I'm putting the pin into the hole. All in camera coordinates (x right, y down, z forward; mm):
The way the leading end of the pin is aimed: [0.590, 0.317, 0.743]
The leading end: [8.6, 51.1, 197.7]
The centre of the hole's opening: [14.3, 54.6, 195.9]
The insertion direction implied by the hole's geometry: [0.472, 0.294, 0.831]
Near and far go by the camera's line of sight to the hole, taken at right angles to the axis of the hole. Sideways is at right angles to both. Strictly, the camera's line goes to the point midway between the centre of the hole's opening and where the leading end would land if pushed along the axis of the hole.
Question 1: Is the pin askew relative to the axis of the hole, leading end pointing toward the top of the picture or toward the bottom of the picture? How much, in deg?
down, 1 degree
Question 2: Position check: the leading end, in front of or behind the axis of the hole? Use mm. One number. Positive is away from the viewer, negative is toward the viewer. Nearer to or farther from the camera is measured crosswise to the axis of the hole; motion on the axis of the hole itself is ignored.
5.9
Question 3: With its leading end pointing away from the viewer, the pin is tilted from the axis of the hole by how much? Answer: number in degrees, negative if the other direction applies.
-8
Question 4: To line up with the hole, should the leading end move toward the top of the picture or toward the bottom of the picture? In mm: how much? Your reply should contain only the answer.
down, 2.9 mm
